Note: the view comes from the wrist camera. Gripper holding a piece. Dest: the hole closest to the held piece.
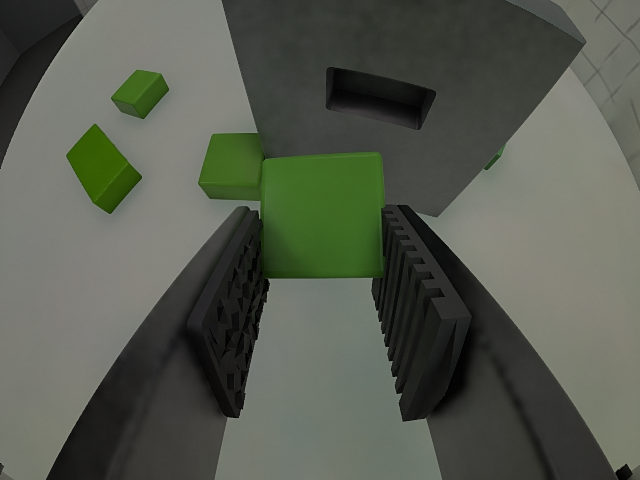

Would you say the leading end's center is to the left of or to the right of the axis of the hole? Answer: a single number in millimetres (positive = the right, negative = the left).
-9.7
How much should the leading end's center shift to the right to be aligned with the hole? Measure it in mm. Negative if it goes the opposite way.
9.7
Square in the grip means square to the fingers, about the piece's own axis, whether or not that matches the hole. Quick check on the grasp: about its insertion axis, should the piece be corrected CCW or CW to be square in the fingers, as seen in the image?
CW
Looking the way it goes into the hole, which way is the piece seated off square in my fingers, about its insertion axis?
Counterclockwise
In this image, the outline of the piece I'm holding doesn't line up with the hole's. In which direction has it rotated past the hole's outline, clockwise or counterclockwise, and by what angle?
Counterclockwise, 6.9°.
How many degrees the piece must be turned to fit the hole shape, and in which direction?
6.9° clockwise
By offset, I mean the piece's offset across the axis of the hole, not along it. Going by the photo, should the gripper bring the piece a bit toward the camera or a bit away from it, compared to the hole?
A bit toward the camera, 6.9 mm.
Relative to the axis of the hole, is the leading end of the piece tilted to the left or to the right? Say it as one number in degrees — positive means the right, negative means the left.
-14.7
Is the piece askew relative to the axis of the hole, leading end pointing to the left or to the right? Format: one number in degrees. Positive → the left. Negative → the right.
14.7
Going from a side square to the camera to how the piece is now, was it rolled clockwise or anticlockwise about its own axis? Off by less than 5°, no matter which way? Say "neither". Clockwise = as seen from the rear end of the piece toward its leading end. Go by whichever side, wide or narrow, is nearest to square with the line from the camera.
anticlockwise
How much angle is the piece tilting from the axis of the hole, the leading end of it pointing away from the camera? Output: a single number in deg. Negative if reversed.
-10.5
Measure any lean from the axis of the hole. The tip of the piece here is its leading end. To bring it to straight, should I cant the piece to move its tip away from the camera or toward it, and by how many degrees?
Tip away from the camera, 10.5°
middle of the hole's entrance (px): (377,99)
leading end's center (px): (324,165)
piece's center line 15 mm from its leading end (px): (325,221)
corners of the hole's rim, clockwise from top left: (326,66), (437,91), (419,131), (325,109)
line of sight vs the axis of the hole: 43.2°
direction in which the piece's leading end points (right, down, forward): [-0.01, -0.99, 0.11]
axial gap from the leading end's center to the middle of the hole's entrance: 21.7 mm
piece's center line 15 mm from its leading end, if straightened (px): (309,216)
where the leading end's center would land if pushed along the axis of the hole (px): (341,107)
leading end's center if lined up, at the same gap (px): (365,160)
